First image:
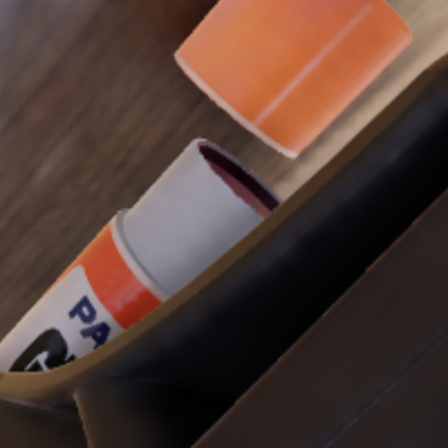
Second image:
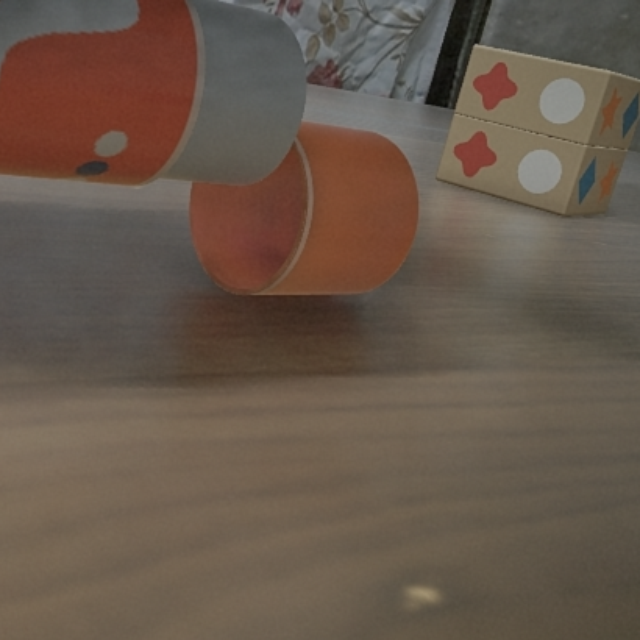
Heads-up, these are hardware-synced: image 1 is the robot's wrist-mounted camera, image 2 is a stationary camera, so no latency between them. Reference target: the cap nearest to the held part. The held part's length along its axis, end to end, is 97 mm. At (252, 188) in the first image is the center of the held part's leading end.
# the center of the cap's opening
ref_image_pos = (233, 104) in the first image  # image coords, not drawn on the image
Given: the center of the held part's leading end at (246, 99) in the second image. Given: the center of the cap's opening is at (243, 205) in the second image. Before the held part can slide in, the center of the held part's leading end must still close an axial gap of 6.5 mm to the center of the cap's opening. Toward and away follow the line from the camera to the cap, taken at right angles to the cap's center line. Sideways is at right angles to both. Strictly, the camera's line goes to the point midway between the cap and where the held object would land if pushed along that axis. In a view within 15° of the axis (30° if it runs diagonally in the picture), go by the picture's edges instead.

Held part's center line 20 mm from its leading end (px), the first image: (169, 271)
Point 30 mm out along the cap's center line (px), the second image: (73, 193)
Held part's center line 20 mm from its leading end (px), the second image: (129, 80)
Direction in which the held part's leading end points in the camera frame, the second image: [0.80, -0.02, 0.59]
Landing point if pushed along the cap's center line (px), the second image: (280, 105)
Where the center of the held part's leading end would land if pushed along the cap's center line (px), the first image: (282, 158)

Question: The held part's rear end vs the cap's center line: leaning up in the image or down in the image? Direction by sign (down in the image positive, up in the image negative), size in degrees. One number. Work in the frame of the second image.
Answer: 0

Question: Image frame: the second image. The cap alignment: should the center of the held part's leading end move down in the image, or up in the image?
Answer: Down

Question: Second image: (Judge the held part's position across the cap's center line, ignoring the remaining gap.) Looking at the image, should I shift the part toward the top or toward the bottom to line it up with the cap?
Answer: Shift it toward the bottom of the image.

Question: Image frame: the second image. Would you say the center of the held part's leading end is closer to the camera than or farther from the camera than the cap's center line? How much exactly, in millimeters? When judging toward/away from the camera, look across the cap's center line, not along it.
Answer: 5.4 mm closer

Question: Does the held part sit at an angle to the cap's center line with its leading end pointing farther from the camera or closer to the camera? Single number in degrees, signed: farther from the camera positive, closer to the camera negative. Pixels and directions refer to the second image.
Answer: 0
